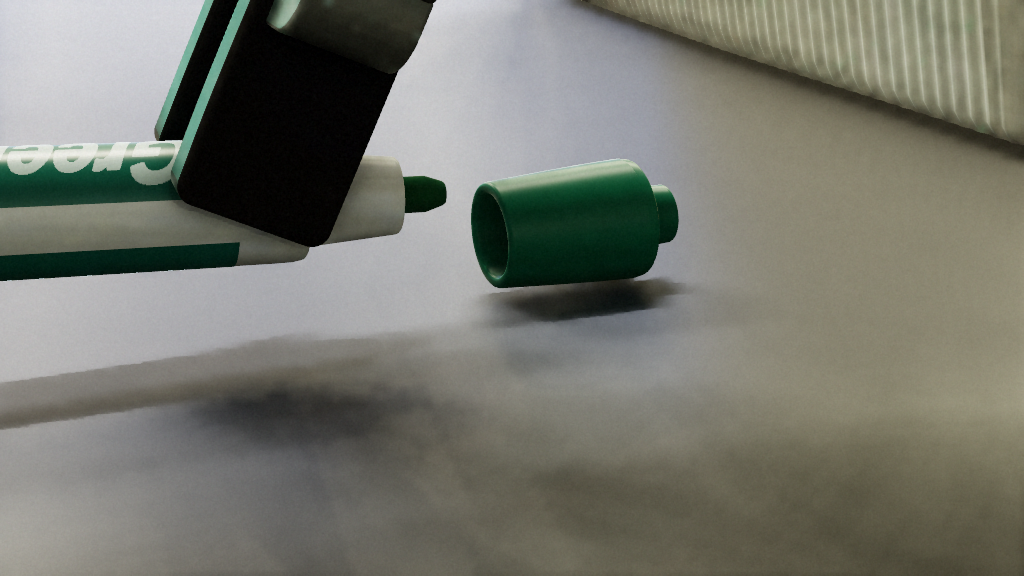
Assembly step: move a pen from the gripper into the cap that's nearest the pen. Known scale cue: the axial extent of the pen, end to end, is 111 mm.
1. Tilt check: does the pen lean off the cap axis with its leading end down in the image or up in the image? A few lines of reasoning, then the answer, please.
Leading end at (444, 192)
50 mm back along its center line: (88, 209)
If it were straight, that would be at (95, 241)
The difference has a component of 32.7 px up in the image
At about 7.42 px/mm, that's 32.7 / 7.42 = 4.4 mm
Its back end leans asin(4.4 / 50) = 5° that way, so its leading end points down in the image
=> down
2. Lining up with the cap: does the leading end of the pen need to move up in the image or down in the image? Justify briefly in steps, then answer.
Leading end at (444, 192), cap at (490, 235)
Gap along the axis ≈ 8.4 mm
Pushed straight in, it lands at (499, 185)
Its miss has a component of 48.3 px up in the image
Scale that way ≈ 6.87 px/mm
Offset = 48.3 / 6.87 = 7.0 mm
=> down
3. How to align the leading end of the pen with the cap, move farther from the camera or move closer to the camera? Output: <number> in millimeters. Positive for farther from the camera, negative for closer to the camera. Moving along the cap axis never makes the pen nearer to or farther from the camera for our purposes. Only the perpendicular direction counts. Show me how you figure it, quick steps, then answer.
Leading end at (444, 192), cap at (490, 235)
Gap along the axis ≈ 8.4 mm
Pushed straight in, it lands at (499, 185)
Its miss has a component of 15.4 px closer to the camera
Scale that way ≈ 2.37 px/mm
Offset = 15.4 / 2.37 = 6.5 mm
=> 6.5
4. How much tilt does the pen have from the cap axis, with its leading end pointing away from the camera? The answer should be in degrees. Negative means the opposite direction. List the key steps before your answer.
If it were straight, the pen would be seen about 71° from end-on
It's seen about 76° from end-on
Its back end leans 76 - 71 = 5° farther from the camera, so its leading end points closer to the camera
=> -5
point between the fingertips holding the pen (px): (233, 197)
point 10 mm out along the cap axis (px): (427, 244)
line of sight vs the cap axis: 70°
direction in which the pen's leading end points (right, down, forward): [0.96, -0.06, 0.28]
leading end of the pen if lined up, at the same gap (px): (437, 243)
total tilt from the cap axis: 7°
